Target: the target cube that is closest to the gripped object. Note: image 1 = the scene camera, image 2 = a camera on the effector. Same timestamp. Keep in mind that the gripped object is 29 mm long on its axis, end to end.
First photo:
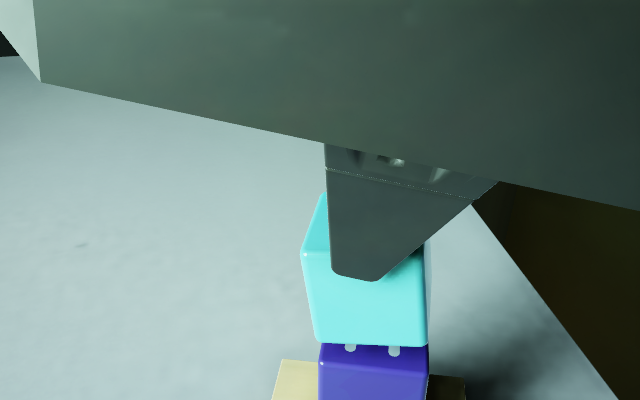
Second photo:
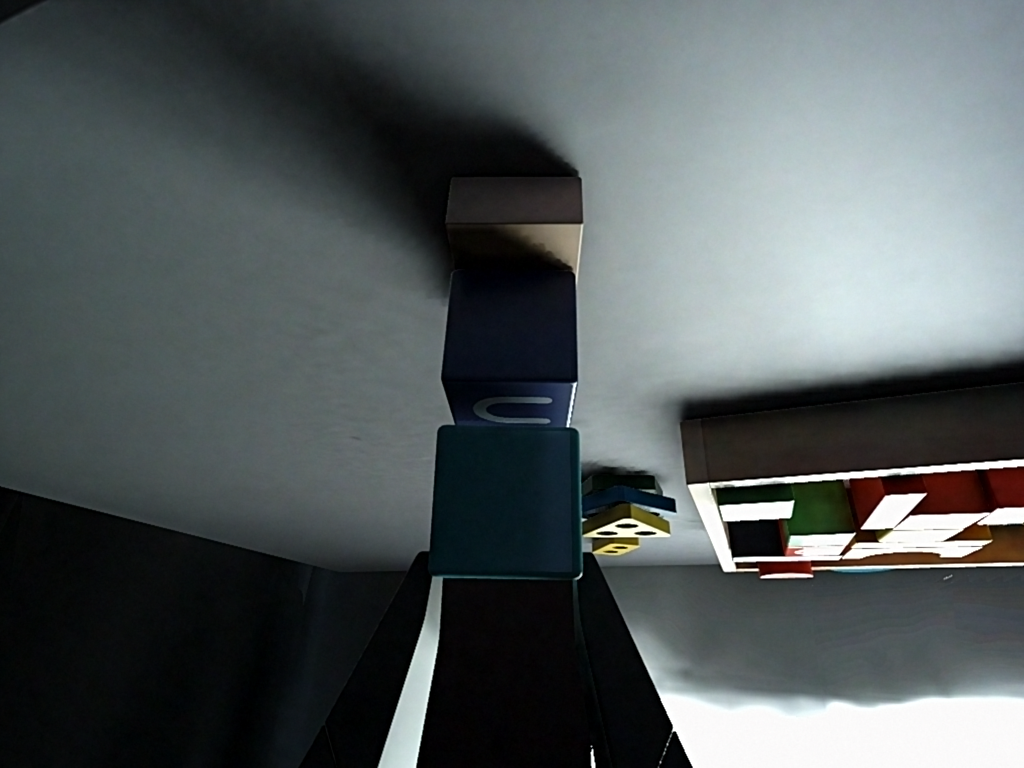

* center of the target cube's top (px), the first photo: [376, 329]
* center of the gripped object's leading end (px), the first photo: [376, 308]
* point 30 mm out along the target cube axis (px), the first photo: [382, 242]
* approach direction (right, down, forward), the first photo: [-0.01, 0.85, 0.52]
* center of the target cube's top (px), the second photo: [510, 409]
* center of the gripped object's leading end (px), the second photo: [507, 440]
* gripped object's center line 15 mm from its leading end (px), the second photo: [506, 507]
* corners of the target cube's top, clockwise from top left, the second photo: [438, 379], [579, 381], [570, 434], [455, 431]
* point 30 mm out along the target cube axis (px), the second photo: [505, 541]
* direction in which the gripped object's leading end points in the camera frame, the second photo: [0.02, -0.95, 0.32]
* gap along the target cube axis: 7.5 mm
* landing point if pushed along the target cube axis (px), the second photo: [509, 410]
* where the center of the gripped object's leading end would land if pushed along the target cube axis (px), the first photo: [374, 328]
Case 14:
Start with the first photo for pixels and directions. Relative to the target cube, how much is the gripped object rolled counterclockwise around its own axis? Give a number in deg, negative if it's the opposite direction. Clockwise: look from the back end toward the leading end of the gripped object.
-3
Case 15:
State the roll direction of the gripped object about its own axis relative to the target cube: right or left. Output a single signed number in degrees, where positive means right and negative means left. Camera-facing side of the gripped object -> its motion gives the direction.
-3
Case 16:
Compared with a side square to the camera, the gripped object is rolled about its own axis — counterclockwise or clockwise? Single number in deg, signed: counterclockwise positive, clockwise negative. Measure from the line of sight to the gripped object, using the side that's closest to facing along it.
-11
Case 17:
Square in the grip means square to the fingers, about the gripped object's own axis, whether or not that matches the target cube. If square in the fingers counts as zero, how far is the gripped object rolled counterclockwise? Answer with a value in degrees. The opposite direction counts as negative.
-3
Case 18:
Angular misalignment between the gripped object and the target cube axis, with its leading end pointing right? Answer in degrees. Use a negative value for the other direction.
8
